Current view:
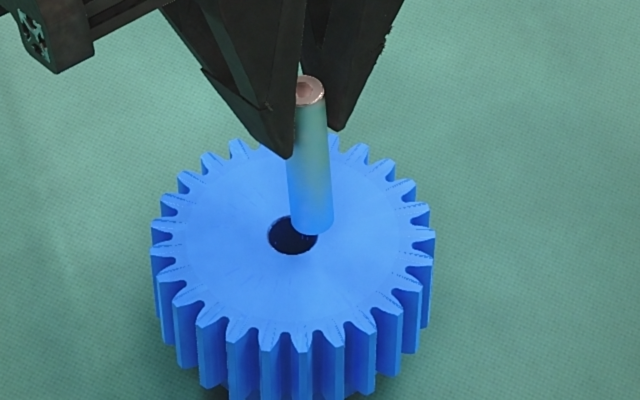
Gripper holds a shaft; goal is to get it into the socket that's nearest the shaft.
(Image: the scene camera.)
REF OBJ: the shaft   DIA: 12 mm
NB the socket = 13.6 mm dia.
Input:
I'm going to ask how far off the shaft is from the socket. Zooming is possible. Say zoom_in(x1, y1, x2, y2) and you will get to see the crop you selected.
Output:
zoom_in(210, 90, 430, 310)
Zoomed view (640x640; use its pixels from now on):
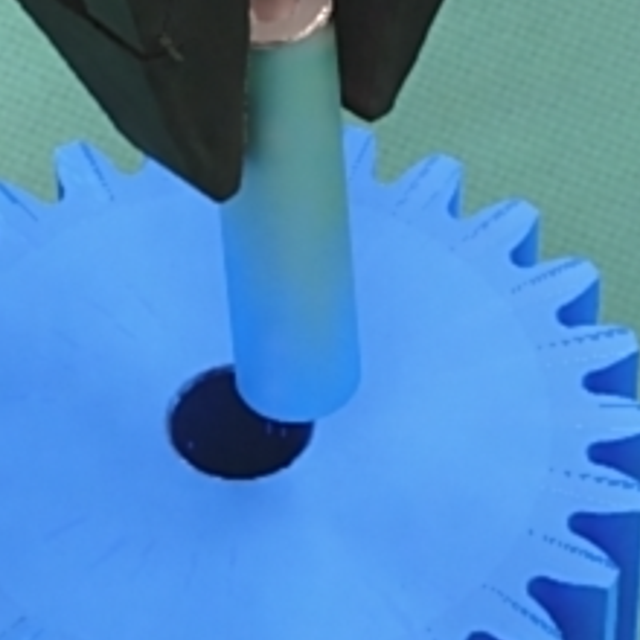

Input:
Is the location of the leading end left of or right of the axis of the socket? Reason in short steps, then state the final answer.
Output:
Leading end at (299, 378), socket at (239, 422)
Gap along the axis ≈ 10.9 mm
Pushed straight in, it lands at (299, 449)
Its miss has a component of 59.1 px right
Scale that way ≈ 10.29 px/mm
Offset = 59.1 / 10.29 = 5.7 mm
Answer: right

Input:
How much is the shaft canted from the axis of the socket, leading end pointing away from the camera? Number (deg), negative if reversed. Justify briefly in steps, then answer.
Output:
If it were straight, the shaft would be seen about 39° from end-on
It's seen about 43° from end-on
Its upper end leans 43 - 39 = 4° away from the camera, so its leading end points toward the camera
Answer: -4

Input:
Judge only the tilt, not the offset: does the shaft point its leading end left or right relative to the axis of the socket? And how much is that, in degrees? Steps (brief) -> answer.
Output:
Leading end at (299, 378)
30 mm back along its center line: (279, 157)
If it were straight, that would be at (298, 171)
The difference has a component of 19.1 px left
At about 10.92 px/mm, that's 19.1 / 10.92 = 1.7 mm
Its upper end leans asin(1.7 / 30) = 3° that way, so its leading end points right
Answer: 3° right

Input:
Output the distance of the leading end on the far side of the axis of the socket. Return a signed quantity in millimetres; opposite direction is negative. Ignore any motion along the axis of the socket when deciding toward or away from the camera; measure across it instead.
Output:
-3.5

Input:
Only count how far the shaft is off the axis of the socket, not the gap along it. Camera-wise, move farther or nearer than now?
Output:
Farther

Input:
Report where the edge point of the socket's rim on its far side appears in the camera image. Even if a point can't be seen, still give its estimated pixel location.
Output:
(239, 367)
